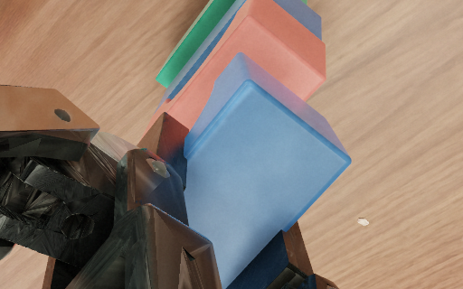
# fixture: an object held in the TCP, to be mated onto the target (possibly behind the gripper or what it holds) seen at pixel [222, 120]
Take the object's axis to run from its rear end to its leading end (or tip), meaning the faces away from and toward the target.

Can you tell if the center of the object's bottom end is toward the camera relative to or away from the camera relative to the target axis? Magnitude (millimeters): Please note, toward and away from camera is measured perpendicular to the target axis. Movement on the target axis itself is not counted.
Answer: 0 mm

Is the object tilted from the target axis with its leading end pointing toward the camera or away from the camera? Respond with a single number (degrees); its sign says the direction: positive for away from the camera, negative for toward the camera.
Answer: 11.2

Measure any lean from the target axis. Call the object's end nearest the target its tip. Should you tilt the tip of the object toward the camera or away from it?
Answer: toward

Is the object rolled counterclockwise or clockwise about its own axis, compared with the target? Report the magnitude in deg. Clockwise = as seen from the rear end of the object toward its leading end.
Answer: clockwise, 0.3 deg

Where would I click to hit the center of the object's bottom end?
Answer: (208, 173)

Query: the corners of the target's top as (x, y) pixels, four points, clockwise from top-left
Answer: (248, 13), (329, 79), (201, 208), (129, 156)

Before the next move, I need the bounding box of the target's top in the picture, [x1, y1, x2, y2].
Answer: [129, 13, 329, 208]

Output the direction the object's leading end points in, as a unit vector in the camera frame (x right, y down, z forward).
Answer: [0.02, -0.39, 0.92]

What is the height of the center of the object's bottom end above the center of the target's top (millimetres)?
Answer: 30 mm

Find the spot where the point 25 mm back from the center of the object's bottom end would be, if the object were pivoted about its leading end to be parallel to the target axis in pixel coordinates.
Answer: (192, 230)

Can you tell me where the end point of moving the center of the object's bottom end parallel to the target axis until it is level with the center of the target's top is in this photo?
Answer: (223, 122)

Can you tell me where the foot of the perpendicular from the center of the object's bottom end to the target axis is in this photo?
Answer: (207, 171)
